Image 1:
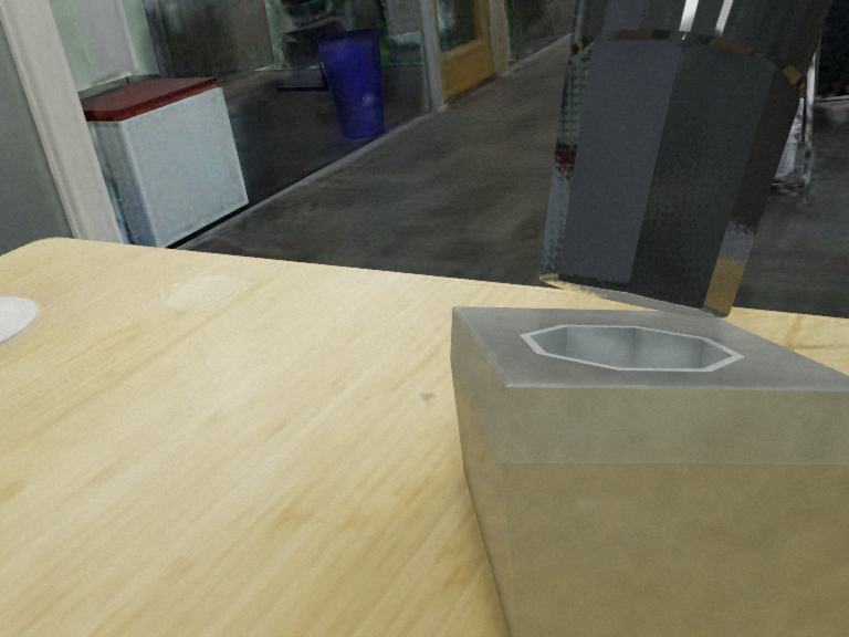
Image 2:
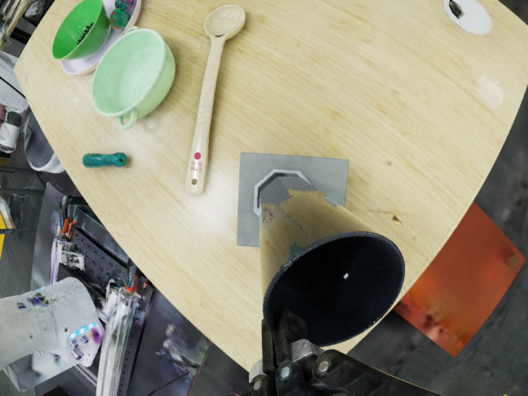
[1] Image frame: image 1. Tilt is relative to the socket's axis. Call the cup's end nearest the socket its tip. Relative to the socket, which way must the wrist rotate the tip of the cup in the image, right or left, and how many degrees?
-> Right, 8 degrees

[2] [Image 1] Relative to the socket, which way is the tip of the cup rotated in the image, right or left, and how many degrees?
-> Left, 8 degrees

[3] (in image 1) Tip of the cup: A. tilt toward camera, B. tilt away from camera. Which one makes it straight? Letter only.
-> B

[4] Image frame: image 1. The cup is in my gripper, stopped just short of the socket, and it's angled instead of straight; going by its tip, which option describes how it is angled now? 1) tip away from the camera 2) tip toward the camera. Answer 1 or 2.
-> 2

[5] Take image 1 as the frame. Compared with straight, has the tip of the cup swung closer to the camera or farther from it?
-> closer
